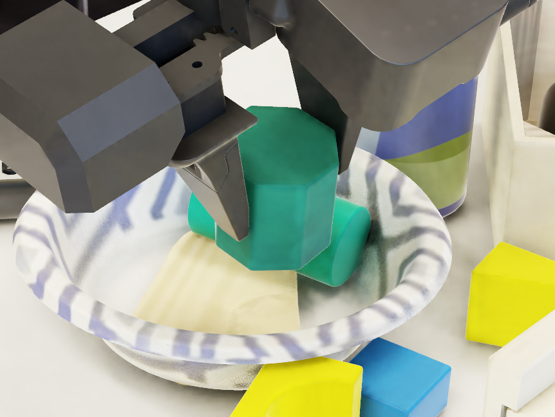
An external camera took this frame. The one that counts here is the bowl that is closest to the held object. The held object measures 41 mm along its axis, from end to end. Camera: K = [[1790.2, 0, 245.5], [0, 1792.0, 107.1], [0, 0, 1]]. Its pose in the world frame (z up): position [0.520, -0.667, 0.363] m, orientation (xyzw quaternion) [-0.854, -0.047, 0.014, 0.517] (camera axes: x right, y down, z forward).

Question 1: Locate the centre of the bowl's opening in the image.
[235, 224]
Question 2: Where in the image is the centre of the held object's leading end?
[271, 229]
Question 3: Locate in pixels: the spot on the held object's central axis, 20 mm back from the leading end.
[274, 187]
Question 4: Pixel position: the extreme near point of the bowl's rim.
[230, 333]
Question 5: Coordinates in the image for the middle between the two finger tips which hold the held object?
[286, 196]
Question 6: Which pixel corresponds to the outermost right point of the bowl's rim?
[423, 230]
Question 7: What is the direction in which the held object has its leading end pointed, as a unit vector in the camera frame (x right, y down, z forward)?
[-0.03, 0.72, 0.69]
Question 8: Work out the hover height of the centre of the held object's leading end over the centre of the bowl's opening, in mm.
9
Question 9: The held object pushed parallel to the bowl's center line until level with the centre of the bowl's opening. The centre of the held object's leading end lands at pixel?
[271, 252]
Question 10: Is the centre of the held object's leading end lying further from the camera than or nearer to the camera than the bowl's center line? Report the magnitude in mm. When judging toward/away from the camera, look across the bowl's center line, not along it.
17 mm nearer
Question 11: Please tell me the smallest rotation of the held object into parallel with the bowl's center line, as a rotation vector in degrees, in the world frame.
[-16, -2, 0]
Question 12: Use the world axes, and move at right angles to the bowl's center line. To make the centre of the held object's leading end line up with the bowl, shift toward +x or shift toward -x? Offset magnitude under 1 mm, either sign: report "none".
-x
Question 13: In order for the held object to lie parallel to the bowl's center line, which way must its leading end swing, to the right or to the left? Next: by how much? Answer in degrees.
1 deg right
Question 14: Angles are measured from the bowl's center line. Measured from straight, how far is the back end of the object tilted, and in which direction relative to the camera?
16°, toward the camera
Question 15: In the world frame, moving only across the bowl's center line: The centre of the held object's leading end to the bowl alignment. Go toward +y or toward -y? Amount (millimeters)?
16 mm +y
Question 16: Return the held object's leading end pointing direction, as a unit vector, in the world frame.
[-0.03, 0.27, -0.96]
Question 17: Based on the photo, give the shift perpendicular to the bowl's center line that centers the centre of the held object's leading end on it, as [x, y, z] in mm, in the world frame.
[-13.7, 16.1, 0.0]
